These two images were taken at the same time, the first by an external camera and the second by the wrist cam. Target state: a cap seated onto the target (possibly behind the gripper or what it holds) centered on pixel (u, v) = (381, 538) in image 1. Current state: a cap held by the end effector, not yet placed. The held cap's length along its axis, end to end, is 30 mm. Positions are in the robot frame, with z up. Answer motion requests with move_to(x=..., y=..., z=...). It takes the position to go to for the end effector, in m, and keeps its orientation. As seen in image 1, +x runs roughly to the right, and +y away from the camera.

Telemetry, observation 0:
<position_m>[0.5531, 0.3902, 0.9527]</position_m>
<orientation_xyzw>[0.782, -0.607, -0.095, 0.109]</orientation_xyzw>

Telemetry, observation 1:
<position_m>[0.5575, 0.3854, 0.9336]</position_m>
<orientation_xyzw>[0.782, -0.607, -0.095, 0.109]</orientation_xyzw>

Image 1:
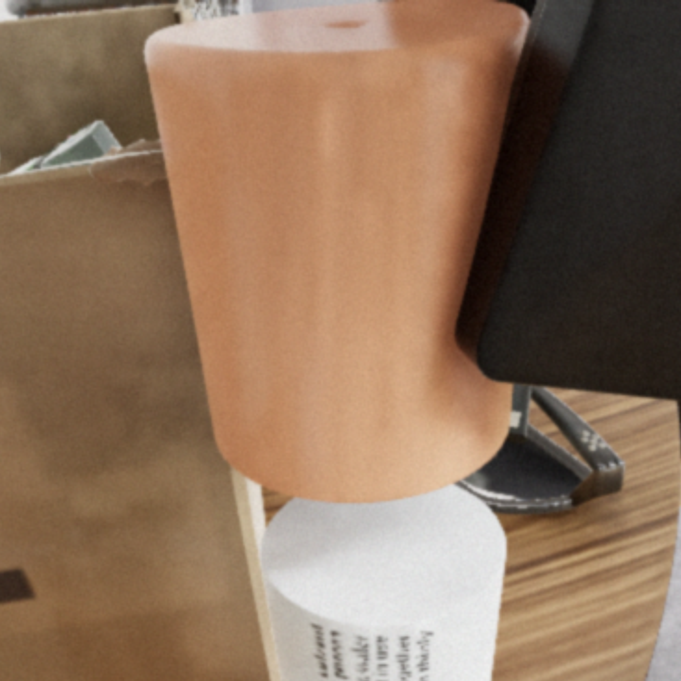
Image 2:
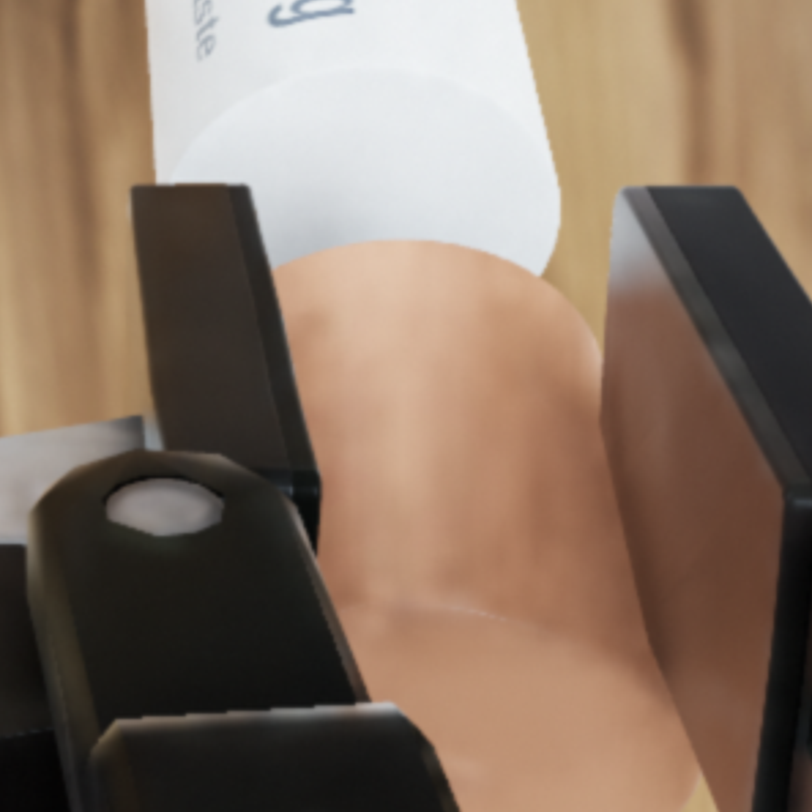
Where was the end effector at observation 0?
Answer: [0.5531, 0.3902, 0.9527]
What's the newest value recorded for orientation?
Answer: [0.782, -0.607, -0.095, 0.109]
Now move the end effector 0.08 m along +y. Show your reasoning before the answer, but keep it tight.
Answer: Now at [0.5575, 0.3854, 0.9336]
Move by [0.0000, 0.0800, 0.0000]
x: 0.5575 + 0.0000 = 0.5575
y: 0.3854 + 0.0800 = 0.4654
z: 0.9336 + 0.0000 = 0.9336
Answer: move_to(x=0.5575, y=0.4654, z=0.9336)
